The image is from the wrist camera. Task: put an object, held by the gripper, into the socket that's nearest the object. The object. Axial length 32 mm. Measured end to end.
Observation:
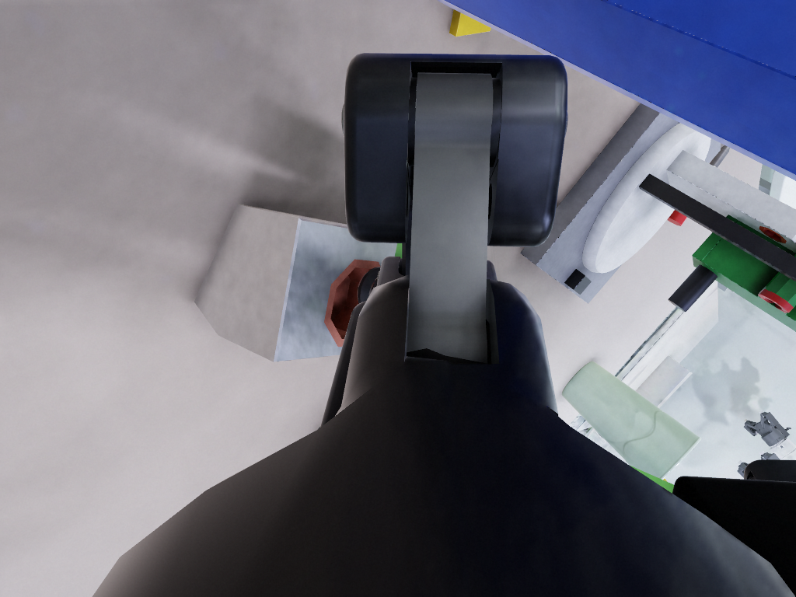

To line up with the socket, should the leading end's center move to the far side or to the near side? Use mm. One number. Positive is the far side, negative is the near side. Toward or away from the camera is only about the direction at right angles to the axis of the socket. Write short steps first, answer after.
Leading end at (370, 289), socket at (358, 303)
Gap along the axis ≈ 0.6 mm
Pushed straight in, it lands at (369, 288)
Its miss has a component of 6.1 px to the far side
Scale that way ≈ 1.78 px/mm
Offset = 6.1 / 1.78 = 3.4 mm
Final answer: -3.4
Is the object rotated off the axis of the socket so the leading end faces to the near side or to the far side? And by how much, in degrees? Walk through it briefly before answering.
If it were straight, the object would be seen about 51° from end-on
It's seen about 47° from end-on
Its rear end leans 51 - 47 = 4° to the near side, so its leading end points to the far side
Final answer: far side, 4°
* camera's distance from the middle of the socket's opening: 18.6 cm
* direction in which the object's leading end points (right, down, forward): [-0.73, -0.23, 0.64]
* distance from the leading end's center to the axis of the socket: 7.1 mm
